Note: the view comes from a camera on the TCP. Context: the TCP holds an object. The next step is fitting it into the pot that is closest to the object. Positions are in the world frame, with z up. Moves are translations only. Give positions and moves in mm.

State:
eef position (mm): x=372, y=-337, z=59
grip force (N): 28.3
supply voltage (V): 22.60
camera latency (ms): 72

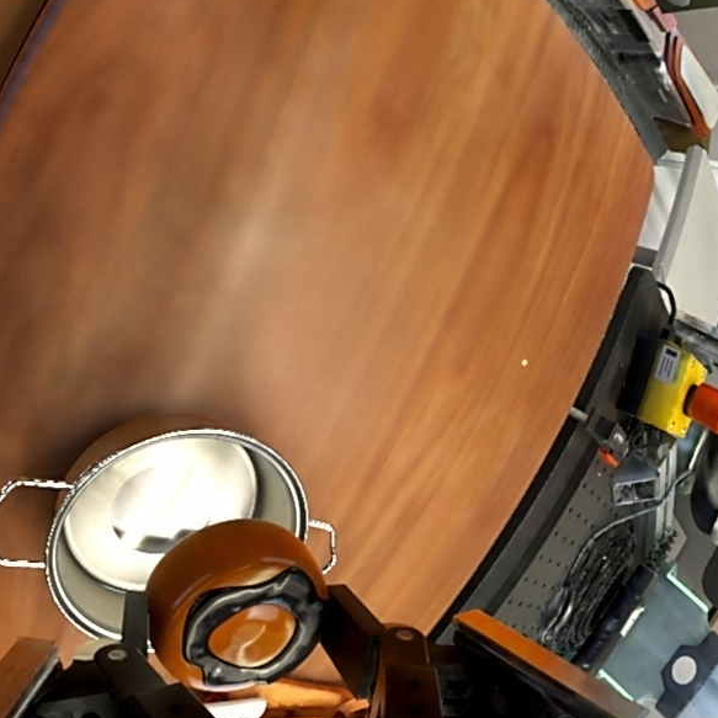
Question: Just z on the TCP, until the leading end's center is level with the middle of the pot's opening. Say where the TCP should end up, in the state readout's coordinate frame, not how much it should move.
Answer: x=372, y=-337, z=43
